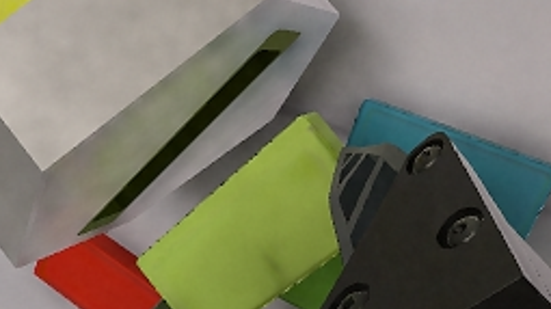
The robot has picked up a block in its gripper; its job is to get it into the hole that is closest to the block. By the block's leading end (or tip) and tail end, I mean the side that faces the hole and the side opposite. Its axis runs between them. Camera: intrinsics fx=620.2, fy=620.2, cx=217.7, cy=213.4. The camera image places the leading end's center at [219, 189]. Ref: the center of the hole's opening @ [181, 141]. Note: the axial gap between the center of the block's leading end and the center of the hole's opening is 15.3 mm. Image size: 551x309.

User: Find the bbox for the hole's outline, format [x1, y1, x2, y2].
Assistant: [89, 49, 282, 223]

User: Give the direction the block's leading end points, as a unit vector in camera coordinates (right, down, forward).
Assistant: [-0.62, -0.78, 0.08]

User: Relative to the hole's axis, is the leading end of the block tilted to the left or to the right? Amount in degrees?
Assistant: 0°

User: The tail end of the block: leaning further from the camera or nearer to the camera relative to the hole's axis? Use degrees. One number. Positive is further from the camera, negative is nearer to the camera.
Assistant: 2

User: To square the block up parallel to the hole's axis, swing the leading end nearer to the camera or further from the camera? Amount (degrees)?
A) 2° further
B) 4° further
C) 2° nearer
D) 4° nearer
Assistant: A

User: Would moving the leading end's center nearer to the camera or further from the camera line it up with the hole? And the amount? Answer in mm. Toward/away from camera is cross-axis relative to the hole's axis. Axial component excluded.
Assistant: Unclear from this view: probably between 10.0 mm nearer and 0.0 mm. A closer look or another angle would help.

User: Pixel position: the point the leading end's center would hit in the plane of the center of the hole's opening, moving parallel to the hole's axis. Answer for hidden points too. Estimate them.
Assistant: [182, 143]

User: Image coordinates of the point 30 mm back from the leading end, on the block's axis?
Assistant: [292, 281]

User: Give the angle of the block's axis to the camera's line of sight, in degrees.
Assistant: 84°

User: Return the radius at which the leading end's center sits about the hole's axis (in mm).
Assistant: 2.9 mm
